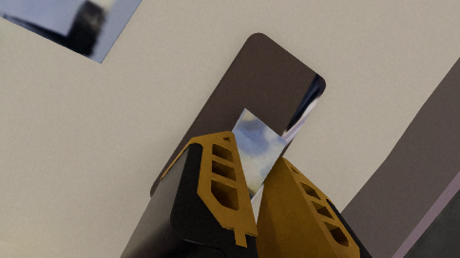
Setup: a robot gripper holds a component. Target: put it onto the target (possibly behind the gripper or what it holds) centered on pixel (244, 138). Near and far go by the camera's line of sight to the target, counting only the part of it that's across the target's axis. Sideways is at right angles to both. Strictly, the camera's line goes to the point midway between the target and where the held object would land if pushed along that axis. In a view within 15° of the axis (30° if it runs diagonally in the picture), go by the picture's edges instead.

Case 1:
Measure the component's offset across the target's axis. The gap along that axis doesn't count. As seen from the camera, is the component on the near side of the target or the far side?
far
